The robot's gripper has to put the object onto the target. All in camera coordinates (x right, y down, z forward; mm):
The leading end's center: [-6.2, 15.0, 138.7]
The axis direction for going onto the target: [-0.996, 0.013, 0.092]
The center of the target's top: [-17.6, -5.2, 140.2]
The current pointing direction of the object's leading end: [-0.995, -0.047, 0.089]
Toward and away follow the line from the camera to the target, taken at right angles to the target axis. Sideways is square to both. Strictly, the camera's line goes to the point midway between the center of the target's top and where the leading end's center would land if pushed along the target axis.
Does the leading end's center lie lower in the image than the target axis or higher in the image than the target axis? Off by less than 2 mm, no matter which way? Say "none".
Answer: lower
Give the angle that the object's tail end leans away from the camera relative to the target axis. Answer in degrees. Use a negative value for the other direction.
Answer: 0
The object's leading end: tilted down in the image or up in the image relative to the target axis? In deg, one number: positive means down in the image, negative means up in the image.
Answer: -3
